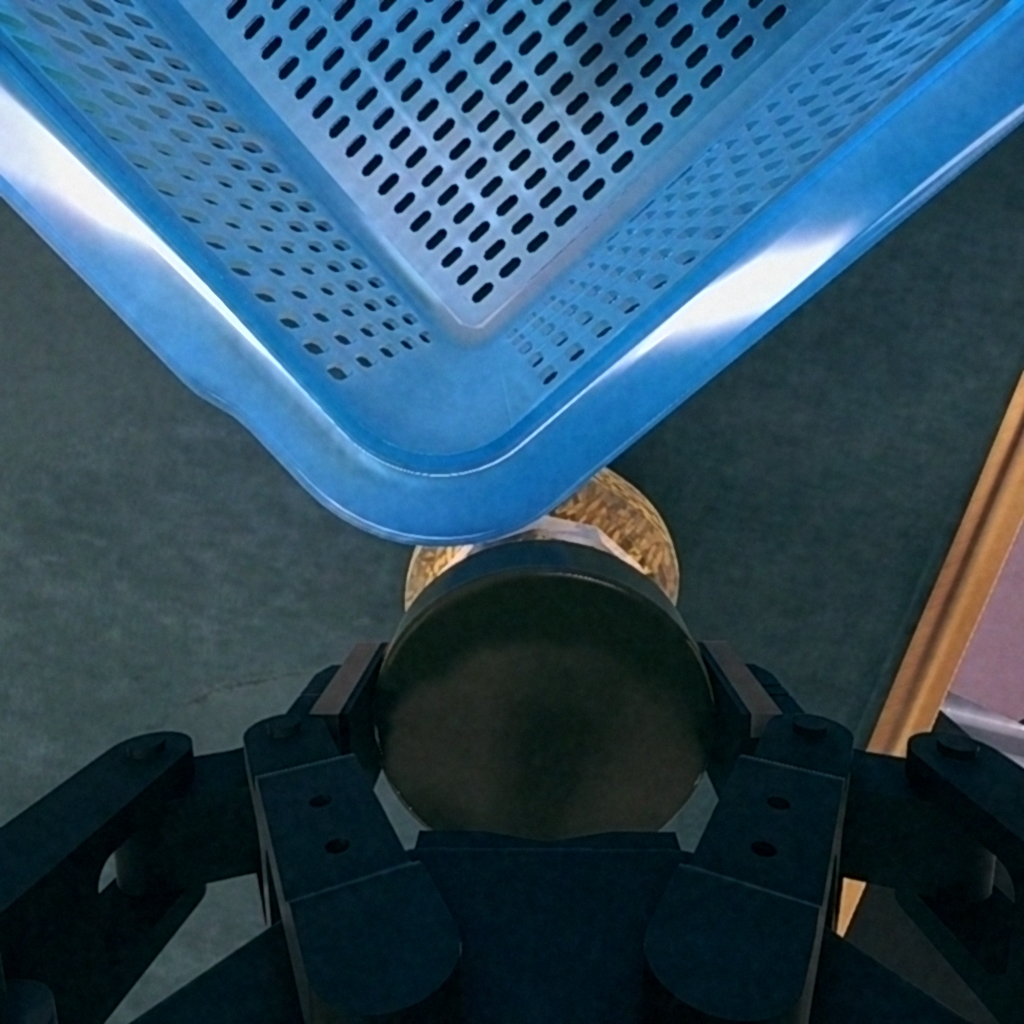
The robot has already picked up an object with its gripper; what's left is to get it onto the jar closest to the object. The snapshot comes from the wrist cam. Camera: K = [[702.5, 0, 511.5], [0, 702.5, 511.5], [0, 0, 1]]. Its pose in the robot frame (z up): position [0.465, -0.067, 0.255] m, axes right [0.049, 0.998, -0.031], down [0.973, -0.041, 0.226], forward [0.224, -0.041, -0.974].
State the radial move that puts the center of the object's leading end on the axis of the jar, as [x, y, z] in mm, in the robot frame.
[-0.4, 0.3, 0.0]
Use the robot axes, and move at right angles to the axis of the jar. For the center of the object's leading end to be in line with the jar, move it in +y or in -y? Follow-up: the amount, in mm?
0.3 mm +y
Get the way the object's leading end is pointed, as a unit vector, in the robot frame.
[-0.05, 0.00, -1.00]
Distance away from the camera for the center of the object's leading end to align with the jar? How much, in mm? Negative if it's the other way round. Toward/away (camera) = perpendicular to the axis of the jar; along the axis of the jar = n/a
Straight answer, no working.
-0.4
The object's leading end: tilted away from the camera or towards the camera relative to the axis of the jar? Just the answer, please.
Towards
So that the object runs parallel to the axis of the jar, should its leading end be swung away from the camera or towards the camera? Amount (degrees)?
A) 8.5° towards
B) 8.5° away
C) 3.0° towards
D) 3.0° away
D
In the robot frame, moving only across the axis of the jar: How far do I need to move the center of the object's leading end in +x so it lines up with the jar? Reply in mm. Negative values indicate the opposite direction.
-0.4
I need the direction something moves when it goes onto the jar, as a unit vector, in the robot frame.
[0.00, 0.00, -1.00]
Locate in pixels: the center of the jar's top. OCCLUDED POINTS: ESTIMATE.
[541, 649]
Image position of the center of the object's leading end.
[541, 683]
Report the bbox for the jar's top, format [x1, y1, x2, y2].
[420, 530, 665, 758]
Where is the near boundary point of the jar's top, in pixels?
[539, 529]
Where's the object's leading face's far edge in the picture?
[544, 812]
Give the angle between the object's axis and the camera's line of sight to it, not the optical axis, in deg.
29.8
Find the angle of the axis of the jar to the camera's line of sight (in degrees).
24.1
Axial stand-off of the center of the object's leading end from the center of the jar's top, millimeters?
16.0 mm
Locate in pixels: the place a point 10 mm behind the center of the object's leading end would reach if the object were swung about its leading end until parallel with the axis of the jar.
[541, 706]
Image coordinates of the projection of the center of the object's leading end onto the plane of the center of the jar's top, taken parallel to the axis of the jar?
[540, 651]
